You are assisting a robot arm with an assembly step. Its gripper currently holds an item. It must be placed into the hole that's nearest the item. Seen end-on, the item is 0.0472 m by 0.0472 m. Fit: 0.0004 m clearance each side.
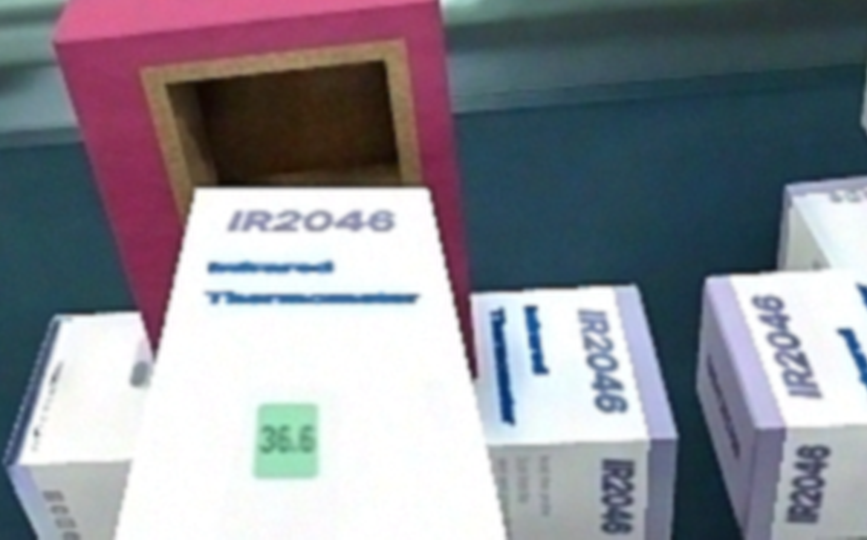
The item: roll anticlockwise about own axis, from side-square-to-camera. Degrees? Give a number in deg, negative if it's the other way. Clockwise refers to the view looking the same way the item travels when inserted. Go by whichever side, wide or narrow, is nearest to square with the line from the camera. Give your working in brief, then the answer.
Across its leading end, its midline runs from (199, 287) to (423, 287)
Square to the camera, that would run from (199, 288) to (423, 287)
So it's rolled about 0°
Answer: 0
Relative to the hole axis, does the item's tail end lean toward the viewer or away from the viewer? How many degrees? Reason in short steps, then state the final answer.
If it were straight, the item would be seen about 47° from end-on
It's seen about 33° from end-on
Its tail end leans 47 - 33 = 14° toward the viewer, so its leading end points away from the viewer
Answer: 14 deg toward
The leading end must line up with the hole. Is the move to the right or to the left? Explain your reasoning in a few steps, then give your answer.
Leading end at (311, 287), hole at (291, 157)
Gap along the axis ≈ 25.4 mm
Pushed straight in, it lands at (314, 204)
Its miss has a component of 25.0 px to the right
Scale that way ≈ 4.37 px/mm
Offset = 25.0 / 4.37 = 5.7 mm
Answer: Left
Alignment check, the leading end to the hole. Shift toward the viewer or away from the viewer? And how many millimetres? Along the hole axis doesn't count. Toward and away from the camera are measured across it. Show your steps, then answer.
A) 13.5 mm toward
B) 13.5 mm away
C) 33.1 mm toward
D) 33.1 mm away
Leading end at (311, 287), hole at (291, 157)
Gap along the axis ≈ 25.4 mm
Pushed straight in, it lands at (314, 204)
Its miss has a component of 45.3 px away from the viewer
Scale that way ≈ 3.36 px/mm
Offset = 45.3 / 3.36 = 13.5 mm
Answer: A
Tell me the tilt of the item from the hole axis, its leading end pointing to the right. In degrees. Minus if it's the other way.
-1
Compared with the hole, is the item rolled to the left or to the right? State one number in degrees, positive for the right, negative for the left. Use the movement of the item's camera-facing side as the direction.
8
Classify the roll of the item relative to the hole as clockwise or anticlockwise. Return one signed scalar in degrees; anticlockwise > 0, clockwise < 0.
-8
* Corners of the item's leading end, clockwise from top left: (196, 186), (427, 186), (419, 383), (202, 384)
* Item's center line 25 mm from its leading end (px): (311, 363)
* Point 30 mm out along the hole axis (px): (285, 255)
